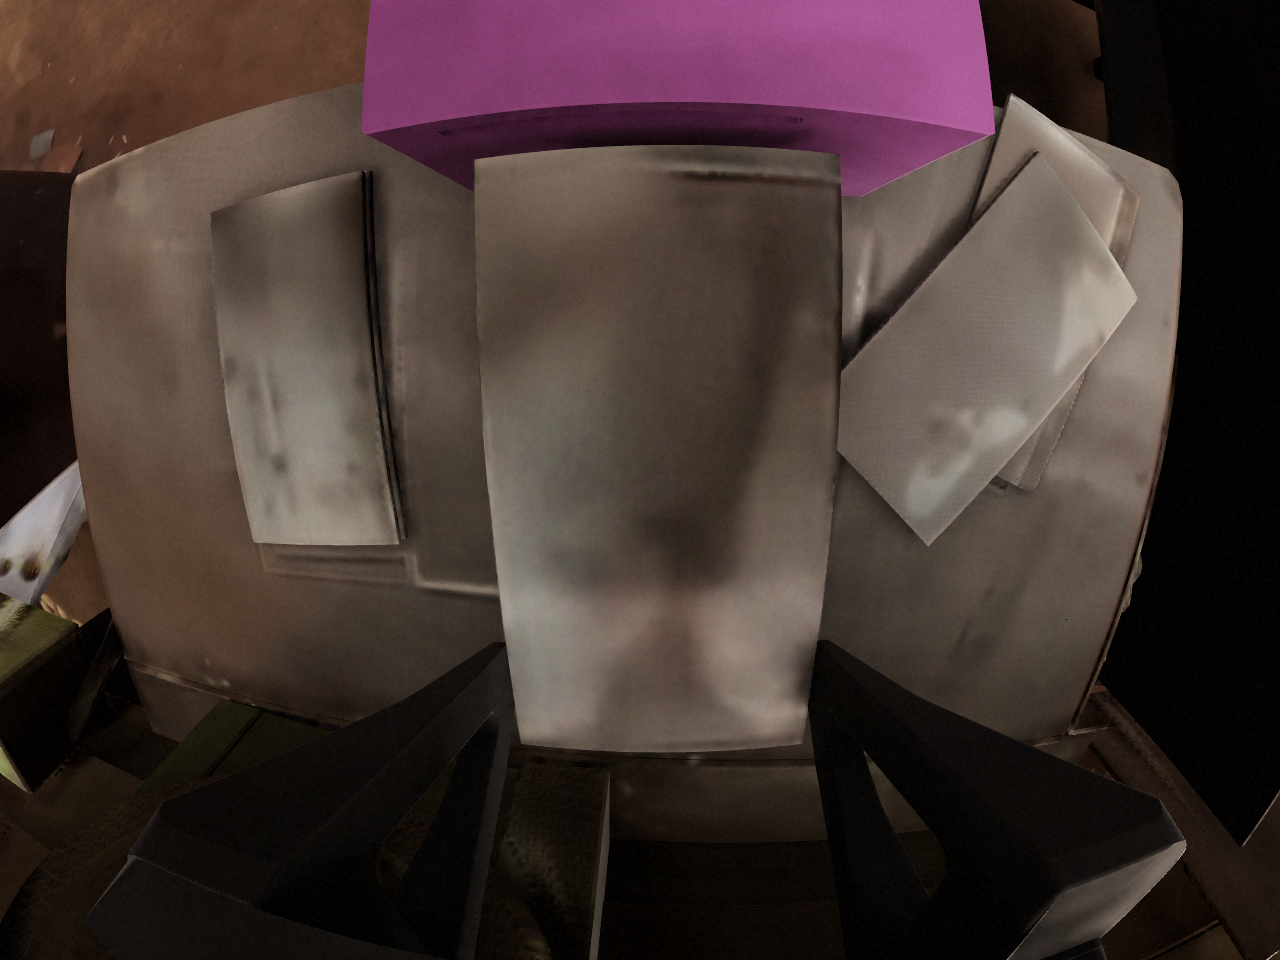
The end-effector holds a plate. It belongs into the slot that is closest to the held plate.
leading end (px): x=656, y=148
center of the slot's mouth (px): x=618, y=116
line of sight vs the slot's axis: 71.6°
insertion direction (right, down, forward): [-0.02, -0.96, -0.29]
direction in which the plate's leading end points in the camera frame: [-0.02, -0.96, -0.27]
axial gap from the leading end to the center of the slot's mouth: 6 mm
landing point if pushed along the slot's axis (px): x=655, y=113

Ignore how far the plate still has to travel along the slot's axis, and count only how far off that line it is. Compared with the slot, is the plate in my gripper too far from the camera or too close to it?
It's too close to the camera.

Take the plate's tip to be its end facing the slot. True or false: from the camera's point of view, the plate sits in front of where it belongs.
True

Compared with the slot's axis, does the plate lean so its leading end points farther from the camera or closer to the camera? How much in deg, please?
farther, 0.9°
